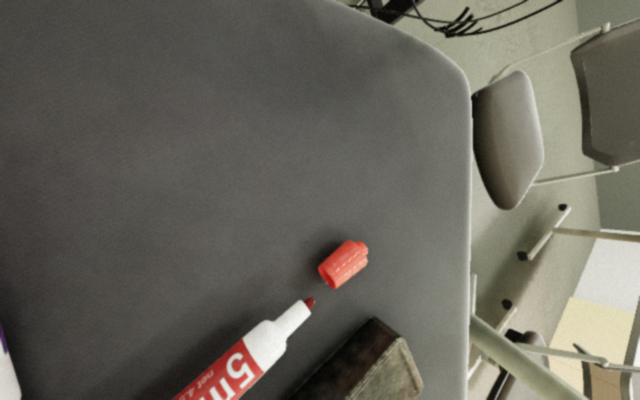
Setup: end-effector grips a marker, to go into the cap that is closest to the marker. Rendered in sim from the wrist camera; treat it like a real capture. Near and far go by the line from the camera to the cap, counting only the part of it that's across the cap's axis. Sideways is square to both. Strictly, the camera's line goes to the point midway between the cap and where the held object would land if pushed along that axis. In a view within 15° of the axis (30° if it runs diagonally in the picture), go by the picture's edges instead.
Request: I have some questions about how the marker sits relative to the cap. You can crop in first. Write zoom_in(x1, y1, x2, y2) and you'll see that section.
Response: zoom_in(230, 250, 360, 380)
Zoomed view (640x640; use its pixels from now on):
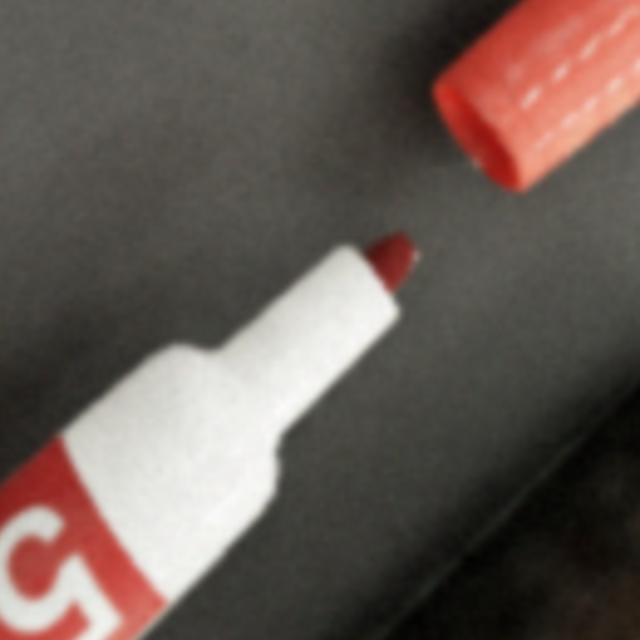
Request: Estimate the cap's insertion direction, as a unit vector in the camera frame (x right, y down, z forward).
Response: [0.75, -0.49, 0.44]
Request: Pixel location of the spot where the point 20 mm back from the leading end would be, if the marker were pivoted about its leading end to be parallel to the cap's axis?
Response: (249, 383)
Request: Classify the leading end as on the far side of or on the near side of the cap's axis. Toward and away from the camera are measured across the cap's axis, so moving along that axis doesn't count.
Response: Near side
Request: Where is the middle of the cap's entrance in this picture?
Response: (476, 136)
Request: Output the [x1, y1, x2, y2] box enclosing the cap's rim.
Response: [437, 86, 516, 186]
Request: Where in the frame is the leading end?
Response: (409, 242)
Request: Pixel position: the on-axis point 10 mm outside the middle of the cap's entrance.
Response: (409, 194)
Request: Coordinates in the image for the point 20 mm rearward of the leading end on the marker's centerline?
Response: (252, 389)
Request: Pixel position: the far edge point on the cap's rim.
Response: (464, 147)
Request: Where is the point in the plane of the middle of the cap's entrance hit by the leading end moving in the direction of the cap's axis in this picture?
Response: (511, 153)
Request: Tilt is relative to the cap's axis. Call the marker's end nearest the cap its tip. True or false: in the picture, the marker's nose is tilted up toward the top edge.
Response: True
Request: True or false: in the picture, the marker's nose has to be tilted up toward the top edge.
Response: False
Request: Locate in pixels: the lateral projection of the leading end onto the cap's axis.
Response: (378, 220)
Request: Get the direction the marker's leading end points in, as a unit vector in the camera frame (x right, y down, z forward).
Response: [0.74, -0.53, 0.40]
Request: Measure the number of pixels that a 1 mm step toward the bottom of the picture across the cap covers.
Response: 9.1
